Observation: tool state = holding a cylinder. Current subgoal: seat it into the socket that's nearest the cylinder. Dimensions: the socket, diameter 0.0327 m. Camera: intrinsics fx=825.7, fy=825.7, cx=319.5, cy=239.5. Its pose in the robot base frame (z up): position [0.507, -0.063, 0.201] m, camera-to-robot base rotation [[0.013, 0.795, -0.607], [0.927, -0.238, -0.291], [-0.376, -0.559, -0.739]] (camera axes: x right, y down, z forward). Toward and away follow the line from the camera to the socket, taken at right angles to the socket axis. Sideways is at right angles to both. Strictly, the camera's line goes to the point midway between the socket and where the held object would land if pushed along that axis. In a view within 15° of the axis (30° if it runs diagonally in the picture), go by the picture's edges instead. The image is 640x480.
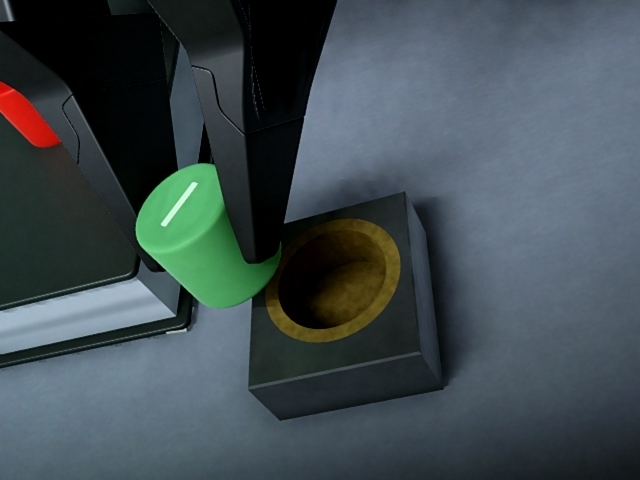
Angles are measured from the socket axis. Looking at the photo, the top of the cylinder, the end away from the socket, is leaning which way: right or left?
left

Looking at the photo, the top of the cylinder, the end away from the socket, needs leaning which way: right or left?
right

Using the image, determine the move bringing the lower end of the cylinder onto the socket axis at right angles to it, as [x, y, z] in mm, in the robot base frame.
[0.1, 21.5, 0.0]

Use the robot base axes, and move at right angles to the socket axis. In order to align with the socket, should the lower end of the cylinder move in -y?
no

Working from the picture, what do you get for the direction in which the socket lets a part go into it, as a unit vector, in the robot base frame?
[0.00, 0.00, -1.00]

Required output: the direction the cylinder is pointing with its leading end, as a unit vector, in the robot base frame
[0.05, 0.09, -1.00]

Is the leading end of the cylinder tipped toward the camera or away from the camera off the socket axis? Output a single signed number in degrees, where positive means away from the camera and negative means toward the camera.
-5

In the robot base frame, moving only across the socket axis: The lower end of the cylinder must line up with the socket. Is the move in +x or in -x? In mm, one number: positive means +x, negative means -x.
0.1
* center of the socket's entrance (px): (331, 277)
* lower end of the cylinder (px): (238, 266)
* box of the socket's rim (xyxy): [278, 230, 385, 329]
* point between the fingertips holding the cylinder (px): (220, 263)
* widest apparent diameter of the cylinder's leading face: 103 px
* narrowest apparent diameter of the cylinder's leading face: 67 px
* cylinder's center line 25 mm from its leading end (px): (187, 212)
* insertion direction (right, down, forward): [0.38, 0.56, 0.74]
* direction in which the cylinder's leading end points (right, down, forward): [0.46, 0.57, 0.68]
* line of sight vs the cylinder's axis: 49 degrees
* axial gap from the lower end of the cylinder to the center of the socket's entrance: 15.1 mm
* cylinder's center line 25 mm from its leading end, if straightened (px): (194, 213)
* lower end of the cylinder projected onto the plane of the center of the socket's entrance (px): (261, 294)
